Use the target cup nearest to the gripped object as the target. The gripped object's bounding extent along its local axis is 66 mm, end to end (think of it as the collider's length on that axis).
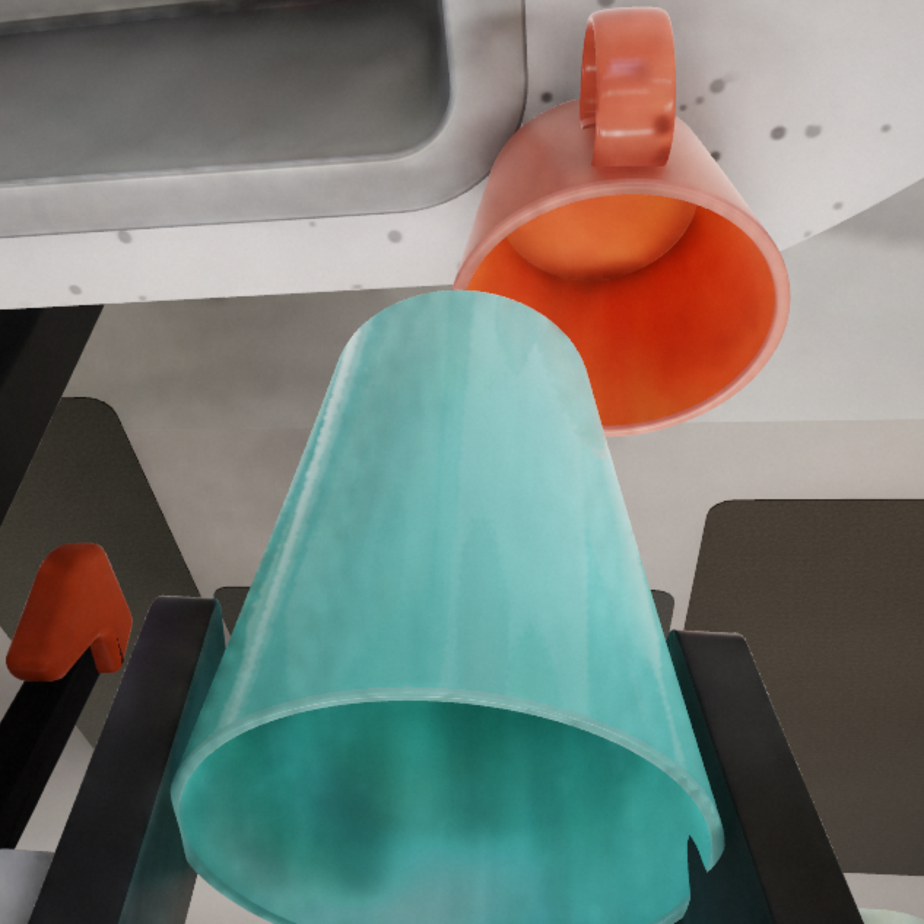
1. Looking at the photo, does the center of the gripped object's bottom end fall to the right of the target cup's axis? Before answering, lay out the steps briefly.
Leading end at (460,393), target cup at (613,326)
Gap along the axis ≈ 28.7 mm
Pushed straight in, it lands at (465,272)
Its miss has a component of 145.5 px to the left
Scale that way ≈ 5.89 px/mm
Offset = 145.5 / 5.89 = 24.7 mm
Final answer: no

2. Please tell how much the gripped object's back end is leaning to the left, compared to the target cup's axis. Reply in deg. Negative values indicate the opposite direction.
-1

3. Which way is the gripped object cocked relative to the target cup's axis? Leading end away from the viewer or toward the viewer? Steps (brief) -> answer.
Leading end at (460,393)
50 mm back along its center line: (447,698)
If it were straight, that would be at (445,728)
The difference has a component of 26.9 px toward the viewer
At about 4.59 px/mm, that's 26.9 / 4.59 = 5.9 mm
Its back end leans asin(5.9 / 50) = 7° that way, so its leading end points away from the viewer
Final answer: away

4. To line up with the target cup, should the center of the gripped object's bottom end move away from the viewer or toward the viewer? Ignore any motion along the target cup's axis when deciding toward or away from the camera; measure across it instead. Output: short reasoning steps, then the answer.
Leading end at (460,393), target cup at (613,326)
Gap along the axis ≈ 28.7 mm
Pushed straight in, it lands at (465,272)
Its miss has a component of 63.1 px toward the viewer
Scale that way ≈ 4.49 px/mm
Offset = 63.1 / 4.49 = 14.1 mm
Final answer: away

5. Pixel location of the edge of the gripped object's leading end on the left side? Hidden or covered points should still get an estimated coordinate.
(336,400)

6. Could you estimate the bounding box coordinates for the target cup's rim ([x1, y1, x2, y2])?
[459, 195, 775, 430]

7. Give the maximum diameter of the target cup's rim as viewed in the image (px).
319 px

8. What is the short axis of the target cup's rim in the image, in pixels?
232 px

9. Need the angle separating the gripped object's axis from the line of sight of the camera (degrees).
39 deg

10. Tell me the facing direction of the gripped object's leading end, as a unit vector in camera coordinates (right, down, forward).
[0.08, -0.60, 0.80]

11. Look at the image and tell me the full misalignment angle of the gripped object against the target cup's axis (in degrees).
7 deg
